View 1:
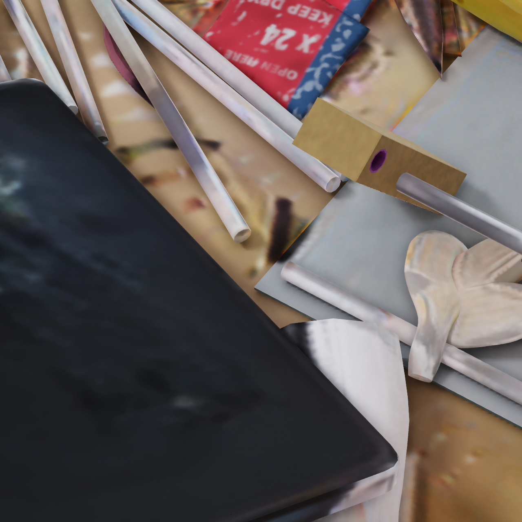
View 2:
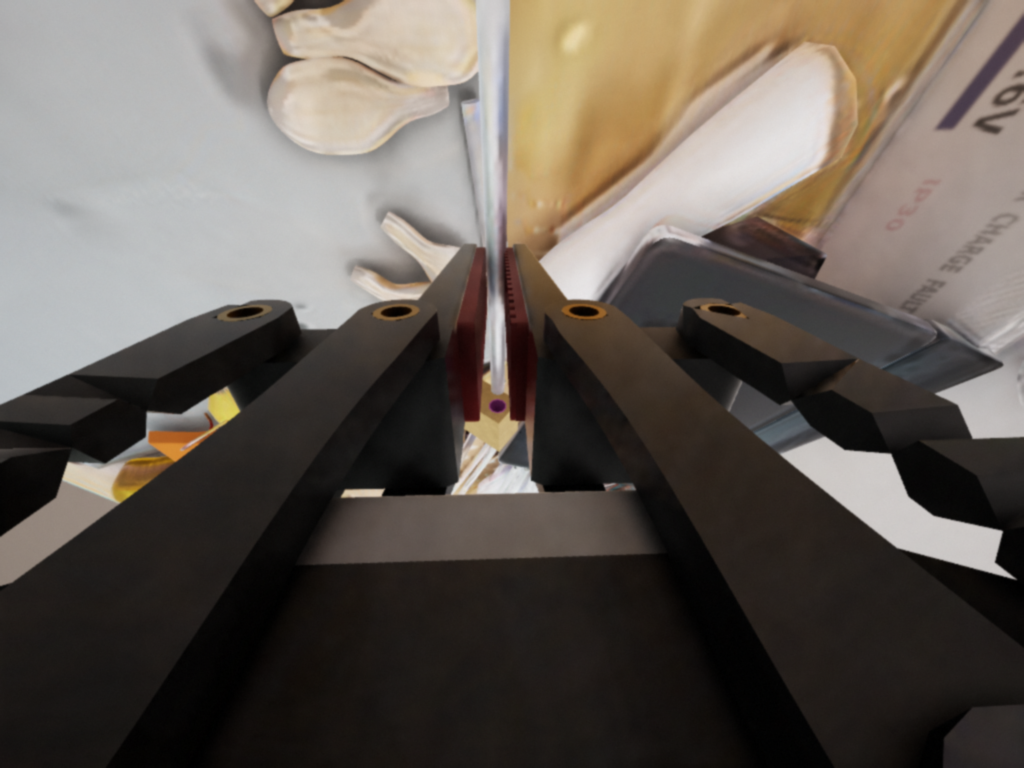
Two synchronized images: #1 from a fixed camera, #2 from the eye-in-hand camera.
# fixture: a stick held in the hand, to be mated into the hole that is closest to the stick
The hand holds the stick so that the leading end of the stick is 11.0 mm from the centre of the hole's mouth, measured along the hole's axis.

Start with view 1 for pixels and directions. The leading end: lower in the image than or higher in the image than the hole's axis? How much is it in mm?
1.9 mm lower
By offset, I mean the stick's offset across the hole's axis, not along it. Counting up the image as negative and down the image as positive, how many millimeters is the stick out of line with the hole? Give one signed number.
+1.9 mm
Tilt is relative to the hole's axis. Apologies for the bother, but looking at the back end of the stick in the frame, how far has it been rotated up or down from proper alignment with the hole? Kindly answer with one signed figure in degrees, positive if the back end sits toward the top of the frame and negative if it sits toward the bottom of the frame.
+3°
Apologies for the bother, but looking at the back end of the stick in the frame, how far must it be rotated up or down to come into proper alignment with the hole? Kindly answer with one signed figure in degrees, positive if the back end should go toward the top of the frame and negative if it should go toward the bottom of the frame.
-3°
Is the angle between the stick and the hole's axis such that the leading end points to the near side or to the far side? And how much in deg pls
3° to the far side
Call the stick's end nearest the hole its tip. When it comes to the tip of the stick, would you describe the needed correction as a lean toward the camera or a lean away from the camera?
Toward
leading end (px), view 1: (401, 181)
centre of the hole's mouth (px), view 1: (378, 161)
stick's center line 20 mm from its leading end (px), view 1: (448, 205)
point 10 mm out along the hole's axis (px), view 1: (401, 174)
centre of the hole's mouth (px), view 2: (497, 405)
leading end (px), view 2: (497, 389)
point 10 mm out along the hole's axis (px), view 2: (497, 394)
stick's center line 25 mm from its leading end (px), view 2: (497, 357)
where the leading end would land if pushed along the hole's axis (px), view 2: (498, 402)
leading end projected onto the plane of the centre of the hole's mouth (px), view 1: (376, 166)
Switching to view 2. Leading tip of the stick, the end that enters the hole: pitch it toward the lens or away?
Toward the lens
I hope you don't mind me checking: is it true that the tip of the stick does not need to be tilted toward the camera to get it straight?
No
